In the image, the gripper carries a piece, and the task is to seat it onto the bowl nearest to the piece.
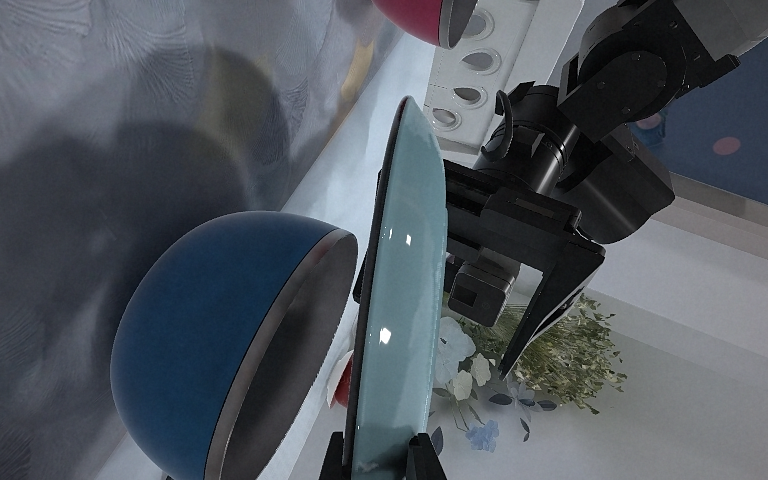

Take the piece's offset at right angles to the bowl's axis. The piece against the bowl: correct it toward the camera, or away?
away
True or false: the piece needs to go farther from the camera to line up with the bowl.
True
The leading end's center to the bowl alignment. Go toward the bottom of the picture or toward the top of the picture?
Down
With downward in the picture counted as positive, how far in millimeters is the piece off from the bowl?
-31.8 mm
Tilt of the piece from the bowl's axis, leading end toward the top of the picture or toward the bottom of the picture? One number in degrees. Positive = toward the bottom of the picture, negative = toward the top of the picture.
15.3
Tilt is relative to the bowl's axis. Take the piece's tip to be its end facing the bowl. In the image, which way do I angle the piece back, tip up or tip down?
Tip up
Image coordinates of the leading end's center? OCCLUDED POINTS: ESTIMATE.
(384, 314)
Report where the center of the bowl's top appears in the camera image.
(302, 359)
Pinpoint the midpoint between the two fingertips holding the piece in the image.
(379, 444)
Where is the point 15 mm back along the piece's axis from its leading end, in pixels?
(419, 318)
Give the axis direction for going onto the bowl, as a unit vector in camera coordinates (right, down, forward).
[-0.92, -0.37, 0.13]
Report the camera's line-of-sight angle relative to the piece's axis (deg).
86.1 deg
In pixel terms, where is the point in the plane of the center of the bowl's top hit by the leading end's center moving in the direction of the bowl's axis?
(328, 290)
